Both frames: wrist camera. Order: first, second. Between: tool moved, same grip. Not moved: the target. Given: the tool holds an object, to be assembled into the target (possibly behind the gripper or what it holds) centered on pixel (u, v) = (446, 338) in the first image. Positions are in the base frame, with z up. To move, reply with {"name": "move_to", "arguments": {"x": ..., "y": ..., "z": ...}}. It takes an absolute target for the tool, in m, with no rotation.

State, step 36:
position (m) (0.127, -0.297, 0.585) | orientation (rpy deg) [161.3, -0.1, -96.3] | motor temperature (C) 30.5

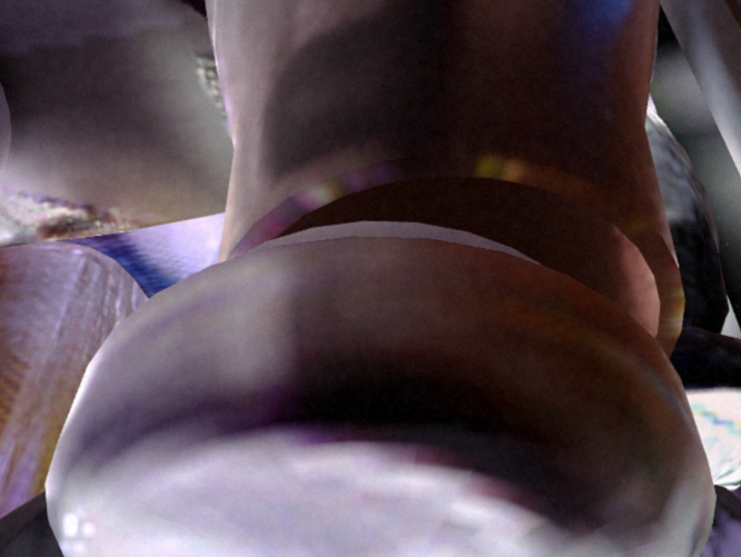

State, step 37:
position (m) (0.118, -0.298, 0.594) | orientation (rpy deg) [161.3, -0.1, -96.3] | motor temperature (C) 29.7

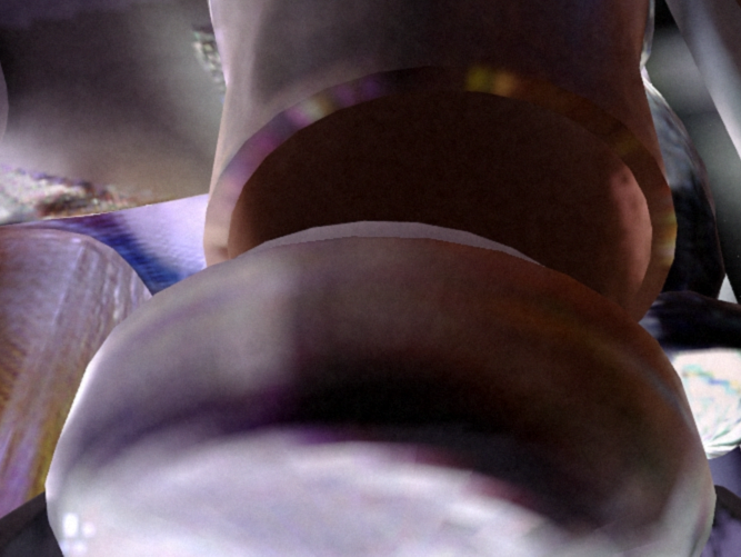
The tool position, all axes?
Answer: (0.118, -0.298, 0.594)

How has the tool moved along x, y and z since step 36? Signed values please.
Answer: (-0.009, -0.001, 0.009)
